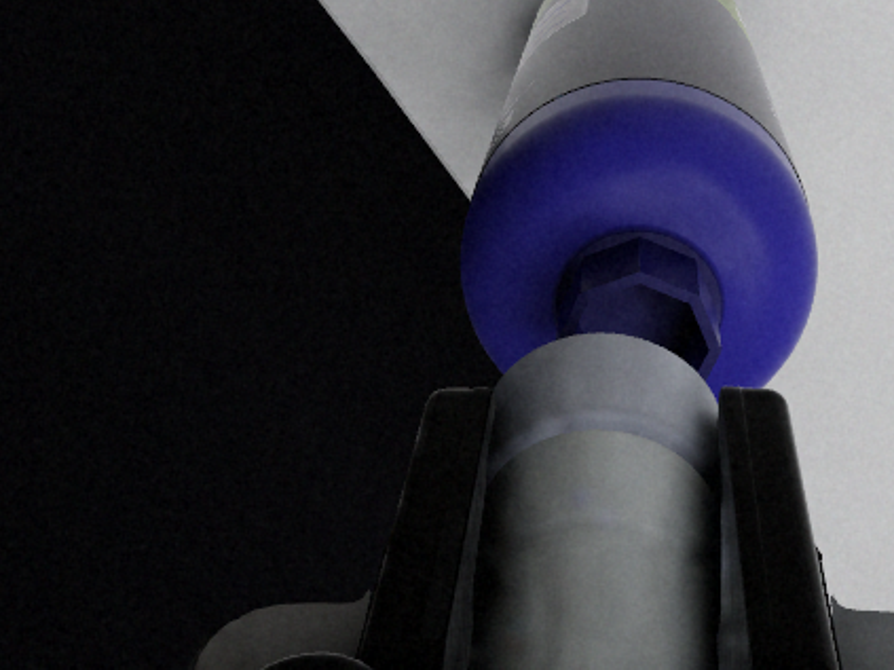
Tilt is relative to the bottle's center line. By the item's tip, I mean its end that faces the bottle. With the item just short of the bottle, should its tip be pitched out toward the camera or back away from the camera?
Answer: Back away from the camera

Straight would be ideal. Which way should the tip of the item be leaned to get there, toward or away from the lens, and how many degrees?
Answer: Away from the lens, 4.6°

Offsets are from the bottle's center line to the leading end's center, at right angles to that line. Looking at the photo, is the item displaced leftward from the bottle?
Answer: Yes

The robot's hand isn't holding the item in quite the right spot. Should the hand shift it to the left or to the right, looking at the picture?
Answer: It should shift it to the right.
